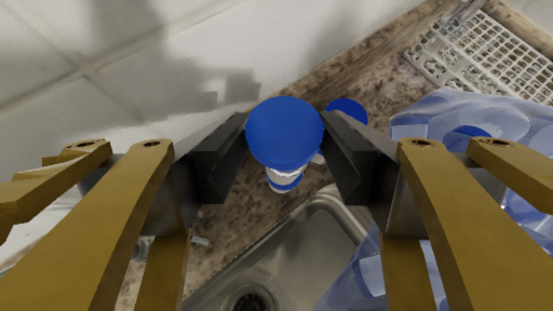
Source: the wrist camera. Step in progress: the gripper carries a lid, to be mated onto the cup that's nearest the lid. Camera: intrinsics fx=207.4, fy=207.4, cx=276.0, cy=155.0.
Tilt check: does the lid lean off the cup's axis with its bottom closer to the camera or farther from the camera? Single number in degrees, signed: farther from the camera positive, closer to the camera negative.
-4
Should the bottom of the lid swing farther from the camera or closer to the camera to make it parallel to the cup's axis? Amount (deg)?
Farther, 4 degrees
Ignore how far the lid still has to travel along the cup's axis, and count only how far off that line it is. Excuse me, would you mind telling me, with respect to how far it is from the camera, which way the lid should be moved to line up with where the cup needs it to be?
Farther from the camera
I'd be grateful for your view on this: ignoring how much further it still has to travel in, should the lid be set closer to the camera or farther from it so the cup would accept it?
farther
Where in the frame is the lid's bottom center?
(283, 135)
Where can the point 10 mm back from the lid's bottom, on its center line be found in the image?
(283, 127)
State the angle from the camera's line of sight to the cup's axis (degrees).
19 degrees
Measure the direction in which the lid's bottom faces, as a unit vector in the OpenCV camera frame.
[0.03, 0.40, 0.92]
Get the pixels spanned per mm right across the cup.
1.0
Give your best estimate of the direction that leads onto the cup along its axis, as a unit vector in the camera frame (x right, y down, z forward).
[-0.05, 0.31, 0.95]
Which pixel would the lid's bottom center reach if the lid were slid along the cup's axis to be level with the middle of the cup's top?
(277, 166)
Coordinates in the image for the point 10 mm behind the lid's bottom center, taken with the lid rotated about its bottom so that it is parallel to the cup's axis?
(285, 128)
